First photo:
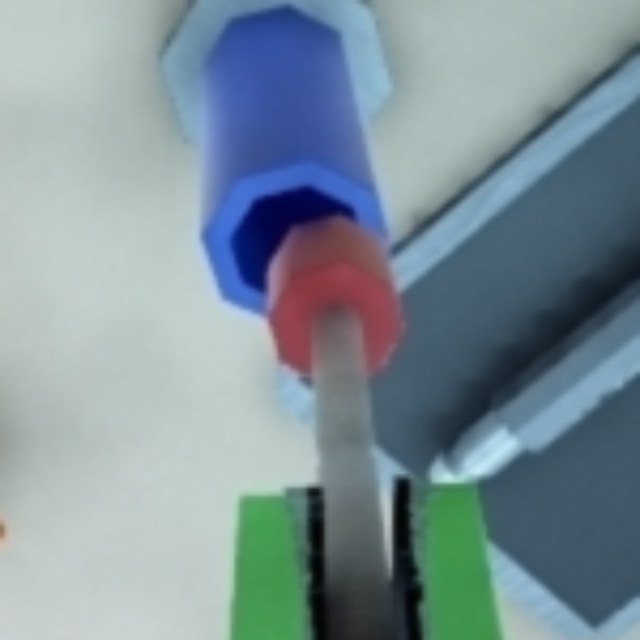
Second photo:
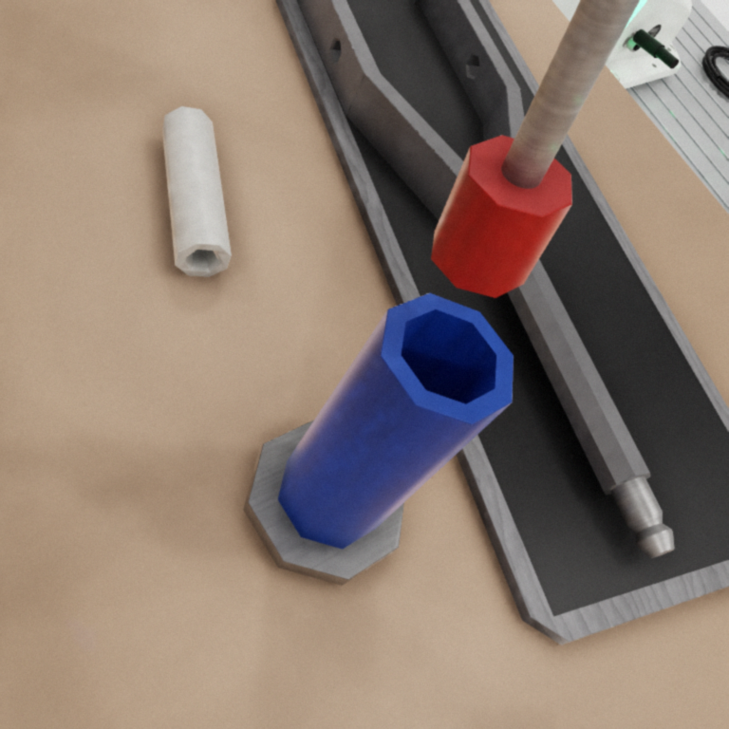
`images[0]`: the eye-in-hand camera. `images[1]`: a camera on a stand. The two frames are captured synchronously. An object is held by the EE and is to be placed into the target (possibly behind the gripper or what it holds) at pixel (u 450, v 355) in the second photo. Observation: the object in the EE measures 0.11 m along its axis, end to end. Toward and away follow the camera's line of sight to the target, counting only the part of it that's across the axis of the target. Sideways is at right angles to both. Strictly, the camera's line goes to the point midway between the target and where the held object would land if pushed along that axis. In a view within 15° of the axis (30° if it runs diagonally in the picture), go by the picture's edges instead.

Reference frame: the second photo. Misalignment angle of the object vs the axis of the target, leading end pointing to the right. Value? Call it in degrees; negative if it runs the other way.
+7

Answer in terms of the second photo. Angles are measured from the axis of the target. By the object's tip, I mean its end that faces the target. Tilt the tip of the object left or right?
Left

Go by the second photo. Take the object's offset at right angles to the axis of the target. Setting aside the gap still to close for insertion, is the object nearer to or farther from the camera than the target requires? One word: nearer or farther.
farther

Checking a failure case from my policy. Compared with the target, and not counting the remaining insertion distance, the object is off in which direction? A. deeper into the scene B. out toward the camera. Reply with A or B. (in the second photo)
A
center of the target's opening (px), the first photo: (298, 246)
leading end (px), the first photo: (332, 272)
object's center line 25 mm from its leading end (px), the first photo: (336, 336)
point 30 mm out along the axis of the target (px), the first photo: (309, 338)
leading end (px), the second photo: (478, 258)
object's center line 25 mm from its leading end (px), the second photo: (530, 154)
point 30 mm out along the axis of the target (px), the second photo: (525, 266)
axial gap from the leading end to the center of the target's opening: 2.3 cm
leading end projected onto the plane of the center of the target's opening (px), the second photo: (427, 325)
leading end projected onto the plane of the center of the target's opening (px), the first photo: (322, 208)
